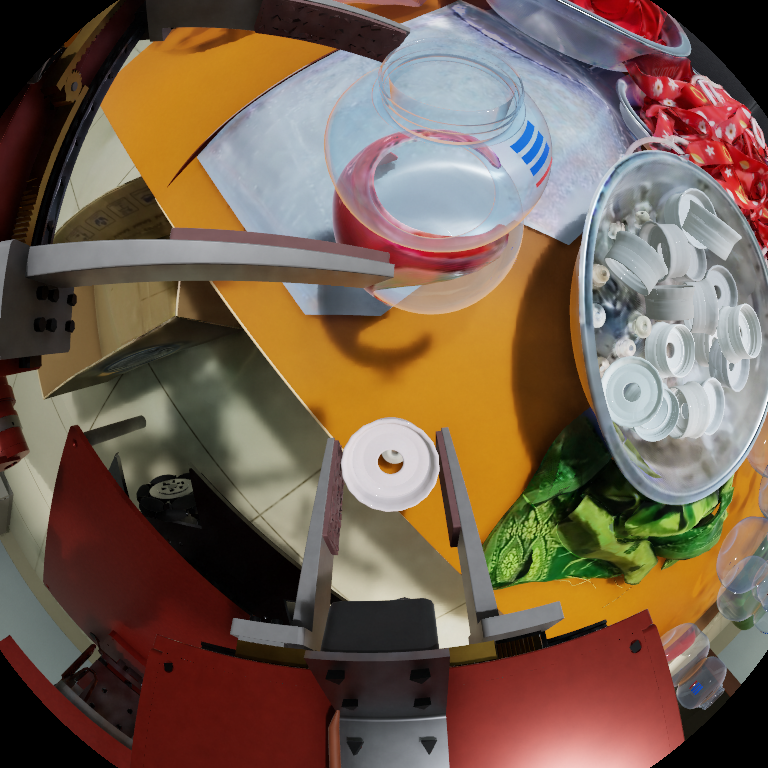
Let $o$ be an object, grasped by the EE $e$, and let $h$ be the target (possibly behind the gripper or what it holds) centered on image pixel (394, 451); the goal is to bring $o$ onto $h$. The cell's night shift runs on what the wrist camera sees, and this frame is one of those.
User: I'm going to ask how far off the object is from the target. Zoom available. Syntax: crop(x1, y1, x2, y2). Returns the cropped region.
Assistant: crop(330, 380, 450, 500)
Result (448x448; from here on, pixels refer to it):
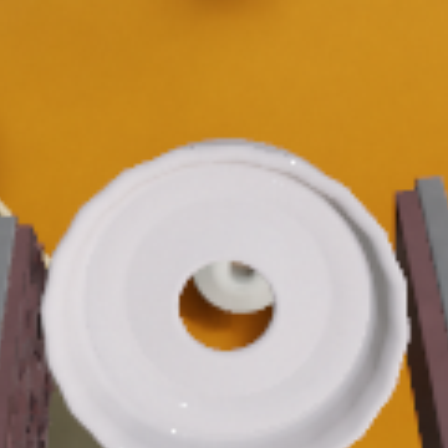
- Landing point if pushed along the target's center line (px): [233, 227]
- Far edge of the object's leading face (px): [218, 410]
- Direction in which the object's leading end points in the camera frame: [0.05, -0.05, 1.00]
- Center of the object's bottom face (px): [228, 278]

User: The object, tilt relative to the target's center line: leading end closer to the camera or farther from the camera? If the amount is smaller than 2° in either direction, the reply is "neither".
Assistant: Farther
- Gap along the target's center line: 26.7 mm
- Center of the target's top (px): [240, 267]

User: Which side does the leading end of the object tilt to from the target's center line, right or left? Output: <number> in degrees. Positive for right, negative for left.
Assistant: 0
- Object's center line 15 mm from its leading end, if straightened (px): [225, 314]
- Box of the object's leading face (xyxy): [87, 138, 370, 410]

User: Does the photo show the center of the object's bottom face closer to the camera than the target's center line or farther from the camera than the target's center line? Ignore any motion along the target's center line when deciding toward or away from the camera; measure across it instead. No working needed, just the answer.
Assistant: Closer

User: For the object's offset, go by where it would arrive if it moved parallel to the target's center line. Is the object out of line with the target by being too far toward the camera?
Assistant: Yes
